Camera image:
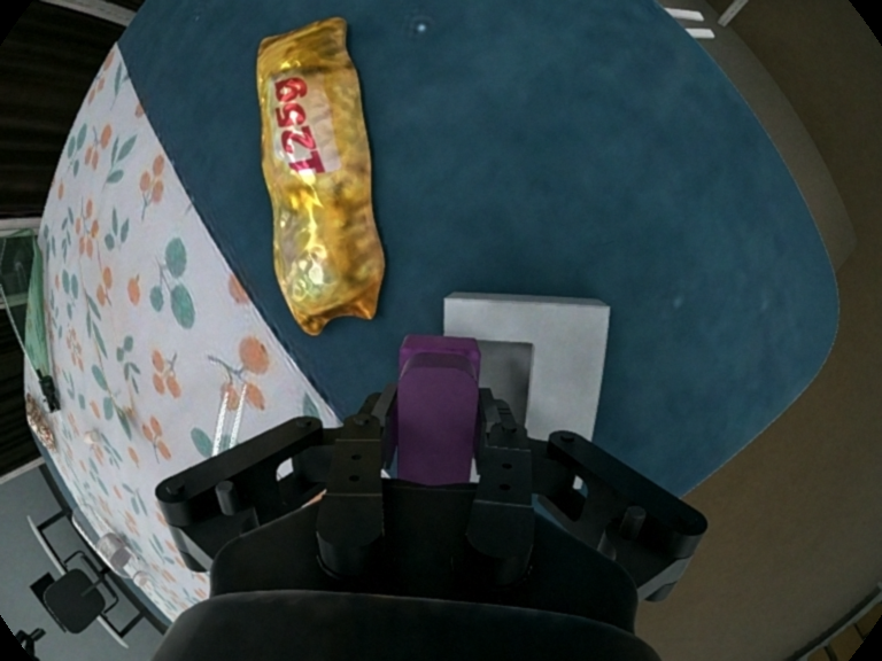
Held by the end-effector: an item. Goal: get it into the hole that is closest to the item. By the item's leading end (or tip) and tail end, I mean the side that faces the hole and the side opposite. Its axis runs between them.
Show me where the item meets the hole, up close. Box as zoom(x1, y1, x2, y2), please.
zoom(290, 230, 560, 500)
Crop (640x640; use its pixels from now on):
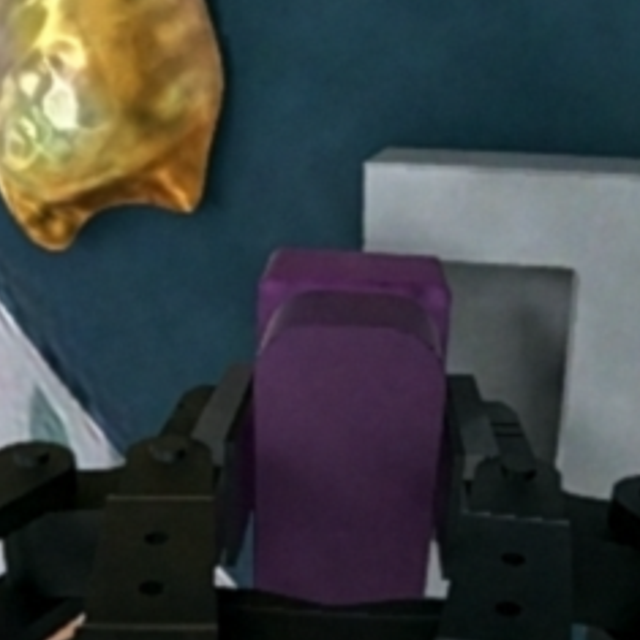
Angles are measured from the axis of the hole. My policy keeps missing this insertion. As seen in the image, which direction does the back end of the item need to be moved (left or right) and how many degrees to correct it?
Left, 11 degrees
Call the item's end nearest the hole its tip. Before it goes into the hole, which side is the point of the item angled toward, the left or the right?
It's angled toward the left.
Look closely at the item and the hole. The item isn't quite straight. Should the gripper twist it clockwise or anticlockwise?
anticlockwise
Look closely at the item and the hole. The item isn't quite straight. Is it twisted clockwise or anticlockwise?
clockwise
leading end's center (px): [349, 408]
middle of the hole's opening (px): [488, 414]
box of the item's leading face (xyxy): [267, 246, 443, 546]
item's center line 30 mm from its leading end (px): [345, 484]
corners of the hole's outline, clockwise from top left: [414, 258], [580, 267], [551, 551], [405, 538]
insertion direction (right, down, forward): [0.21, -0.21, 0.96]
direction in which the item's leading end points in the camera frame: [0.02, -0.23, 0.97]
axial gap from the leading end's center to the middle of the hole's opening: 11.8 mm
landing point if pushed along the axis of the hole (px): [362, 385]
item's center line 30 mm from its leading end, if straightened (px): [309, 480]
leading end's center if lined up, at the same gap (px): [483, 439]
